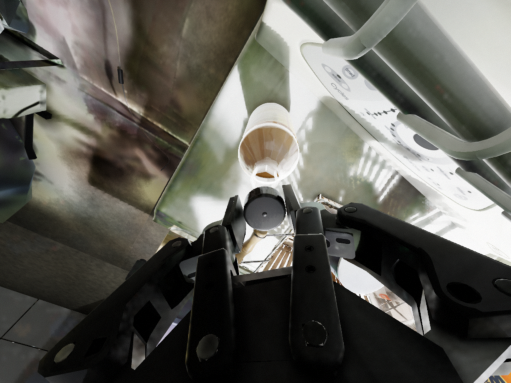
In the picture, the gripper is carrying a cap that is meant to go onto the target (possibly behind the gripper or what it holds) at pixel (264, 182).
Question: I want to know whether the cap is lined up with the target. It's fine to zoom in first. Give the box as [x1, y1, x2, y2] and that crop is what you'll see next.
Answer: [230, 150, 330, 250]
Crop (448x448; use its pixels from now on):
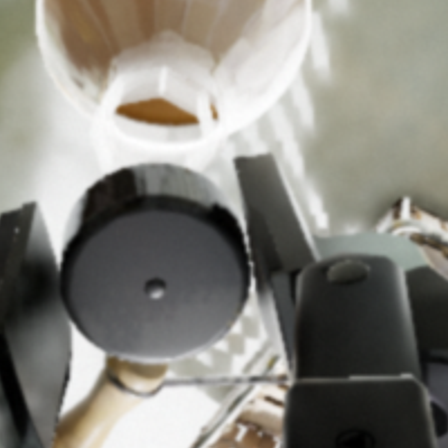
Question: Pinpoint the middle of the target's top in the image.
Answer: (152, 144)
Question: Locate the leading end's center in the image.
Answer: (152, 246)
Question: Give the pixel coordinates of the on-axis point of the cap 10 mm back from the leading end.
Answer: (153, 277)
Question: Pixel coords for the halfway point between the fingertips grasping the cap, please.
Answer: (148, 235)
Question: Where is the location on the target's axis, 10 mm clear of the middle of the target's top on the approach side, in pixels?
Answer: (149, 173)
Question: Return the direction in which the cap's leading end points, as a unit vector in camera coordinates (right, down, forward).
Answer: [0.03, -0.42, 0.91]
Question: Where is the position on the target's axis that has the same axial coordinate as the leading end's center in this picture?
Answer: (140, 258)
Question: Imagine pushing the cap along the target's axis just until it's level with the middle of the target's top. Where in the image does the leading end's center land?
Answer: (162, 133)
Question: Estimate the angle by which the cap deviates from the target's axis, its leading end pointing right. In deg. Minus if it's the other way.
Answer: -3
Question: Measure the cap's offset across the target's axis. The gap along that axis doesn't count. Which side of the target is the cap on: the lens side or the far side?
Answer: the lens side
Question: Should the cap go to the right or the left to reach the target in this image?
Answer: The left
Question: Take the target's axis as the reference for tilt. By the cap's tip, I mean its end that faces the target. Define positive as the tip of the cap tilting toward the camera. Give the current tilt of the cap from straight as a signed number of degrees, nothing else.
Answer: -11
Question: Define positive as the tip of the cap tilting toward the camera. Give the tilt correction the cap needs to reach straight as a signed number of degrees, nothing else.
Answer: 11
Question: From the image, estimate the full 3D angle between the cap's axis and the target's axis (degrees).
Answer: 11
